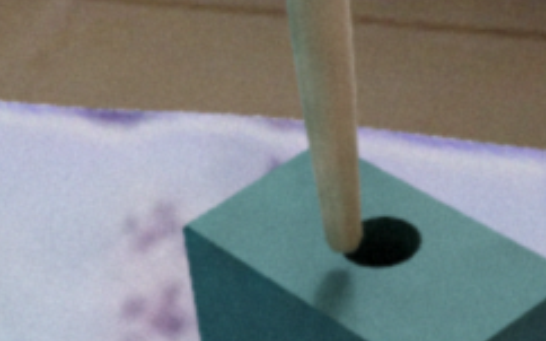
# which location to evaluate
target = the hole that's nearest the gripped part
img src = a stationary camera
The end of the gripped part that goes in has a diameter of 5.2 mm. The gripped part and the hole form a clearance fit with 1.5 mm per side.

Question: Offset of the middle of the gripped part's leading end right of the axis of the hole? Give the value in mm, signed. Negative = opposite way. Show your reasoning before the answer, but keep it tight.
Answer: Lower end at [344, 245], hole at [380, 242]
Gap along the axis ≈ 2.1 mm
Pushed straight in, it lands at [345, 262]
Its miss has a component of 36.0 px left
Scale that way ≈ 9.92 px/mm
Offset = 36.0 / 9.92 = 3.6 mm
Answer: -3.6
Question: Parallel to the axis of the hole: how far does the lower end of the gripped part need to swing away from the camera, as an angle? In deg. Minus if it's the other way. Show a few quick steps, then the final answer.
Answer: If it were straight, the gripped part would be seen about 51° from end-on
It's seen about 58° from end-on
Its top leans 58 - 51 = 7° away from the camera, so its lower end points toward the camera
Answer: 7
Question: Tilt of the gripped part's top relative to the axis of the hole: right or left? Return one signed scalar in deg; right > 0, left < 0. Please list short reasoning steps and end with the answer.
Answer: Lower end at [344, 245]
20 mm back along its center line: [324, 66]
If it were straight, that would be at [331, 78]
The difference has a component of 6.4 px left
At about 10.85 px/mm, that's 6.4 / 10.85 = 0.6 mm
Its top leans asin(0.6 / 20) = 2° that way, so its lower end points right
Answer: -2
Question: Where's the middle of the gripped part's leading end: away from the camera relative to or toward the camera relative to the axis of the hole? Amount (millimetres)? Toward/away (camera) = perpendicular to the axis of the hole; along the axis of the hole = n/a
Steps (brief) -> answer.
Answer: Lower end at [344, 245], hole at [380, 242]
Gap along the axis ≈ 2.1 mm
Pushed straight in, it lands at [345, 262]
Its miss has a component of 17.0 px toward the camera
Scale that way ≈ 6.19 px/mm
Offset = 17.0 / 6.19 = 2.7 mm
Answer: Toward, 2.7 mm
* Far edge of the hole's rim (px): [378, 217]
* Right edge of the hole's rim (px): [421, 238]
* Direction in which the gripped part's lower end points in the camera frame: [0.20, 0.77, 0.60]
